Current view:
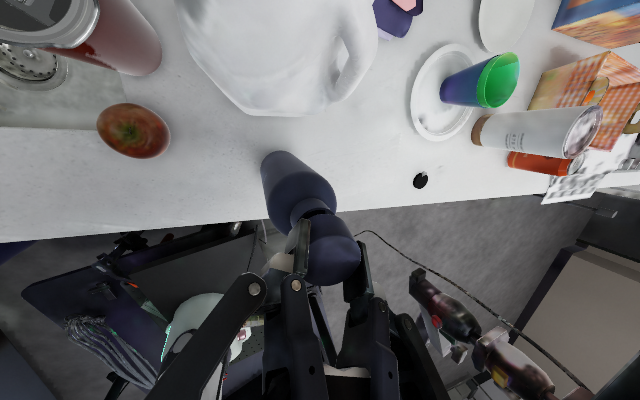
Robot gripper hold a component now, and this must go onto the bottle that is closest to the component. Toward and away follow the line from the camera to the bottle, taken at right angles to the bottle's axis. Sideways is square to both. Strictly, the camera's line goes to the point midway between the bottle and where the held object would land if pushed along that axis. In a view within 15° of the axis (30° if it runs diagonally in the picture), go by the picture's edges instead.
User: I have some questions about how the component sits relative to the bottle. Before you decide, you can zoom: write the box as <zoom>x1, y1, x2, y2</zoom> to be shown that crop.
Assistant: <zoom>270, 190, 370, 290</zoom>
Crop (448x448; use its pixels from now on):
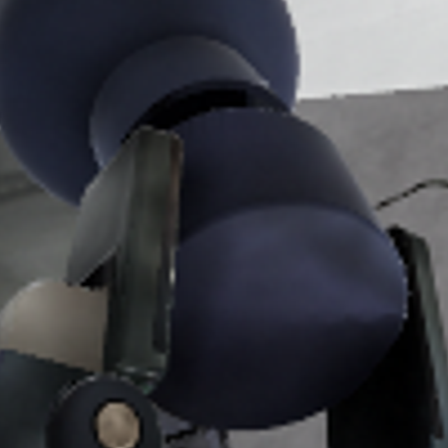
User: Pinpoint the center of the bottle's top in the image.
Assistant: (210, 169)
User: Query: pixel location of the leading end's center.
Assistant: (233, 213)
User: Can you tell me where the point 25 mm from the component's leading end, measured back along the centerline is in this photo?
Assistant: (265, 314)
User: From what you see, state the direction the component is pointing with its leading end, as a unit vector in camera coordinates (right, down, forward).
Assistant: [-0.18, -0.41, 0.90]
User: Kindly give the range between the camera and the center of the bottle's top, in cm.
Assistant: 15.6 cm
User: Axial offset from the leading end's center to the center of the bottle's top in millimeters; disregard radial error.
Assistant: 12.3 mm
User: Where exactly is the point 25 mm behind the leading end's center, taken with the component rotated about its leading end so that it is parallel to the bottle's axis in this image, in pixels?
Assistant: (289, 305)
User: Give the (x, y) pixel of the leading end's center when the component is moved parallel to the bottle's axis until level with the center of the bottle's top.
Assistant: (211, 178)
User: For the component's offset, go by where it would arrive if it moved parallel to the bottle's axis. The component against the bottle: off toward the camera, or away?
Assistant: away
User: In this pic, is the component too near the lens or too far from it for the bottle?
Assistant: Too far
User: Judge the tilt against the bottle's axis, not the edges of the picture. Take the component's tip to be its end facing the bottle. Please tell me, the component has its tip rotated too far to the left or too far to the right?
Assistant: Too far to the right.
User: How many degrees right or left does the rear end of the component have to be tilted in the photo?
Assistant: 9° right.
